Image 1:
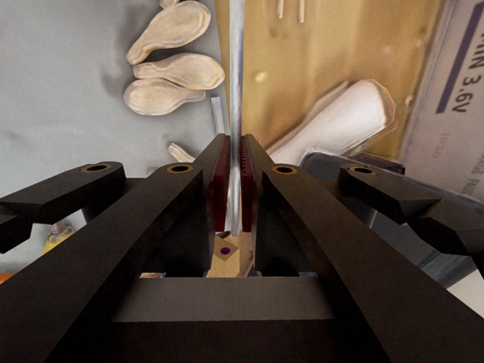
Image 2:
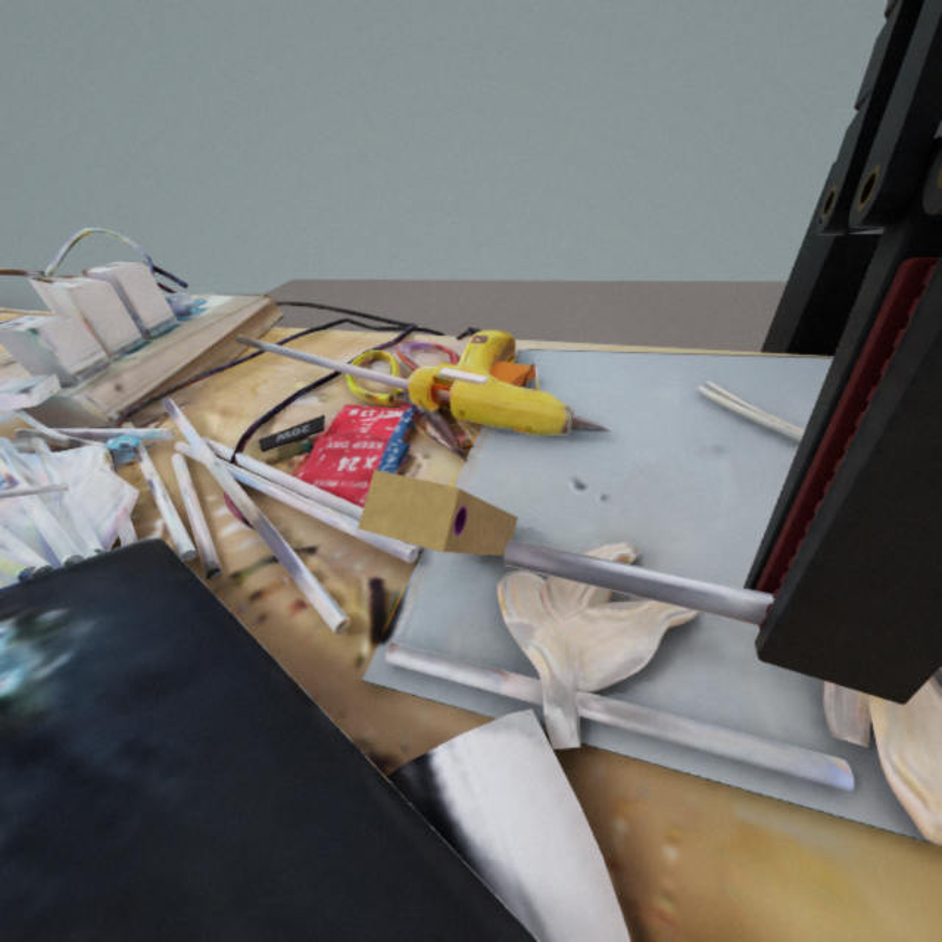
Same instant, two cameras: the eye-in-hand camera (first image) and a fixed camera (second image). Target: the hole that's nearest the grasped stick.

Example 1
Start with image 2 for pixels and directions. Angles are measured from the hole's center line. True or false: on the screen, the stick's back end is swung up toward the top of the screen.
True
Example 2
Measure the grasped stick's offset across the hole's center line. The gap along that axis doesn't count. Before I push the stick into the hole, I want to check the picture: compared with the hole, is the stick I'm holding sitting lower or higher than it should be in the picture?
lower
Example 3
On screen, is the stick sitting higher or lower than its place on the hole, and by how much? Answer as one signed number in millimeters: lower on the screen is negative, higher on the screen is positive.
-5 mm
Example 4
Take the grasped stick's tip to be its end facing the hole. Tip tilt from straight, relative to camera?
2.7° away from the camera.
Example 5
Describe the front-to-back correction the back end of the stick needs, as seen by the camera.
Leaning away from the camera
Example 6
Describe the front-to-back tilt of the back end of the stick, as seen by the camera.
Leaning toward the camera
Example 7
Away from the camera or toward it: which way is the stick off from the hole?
toward
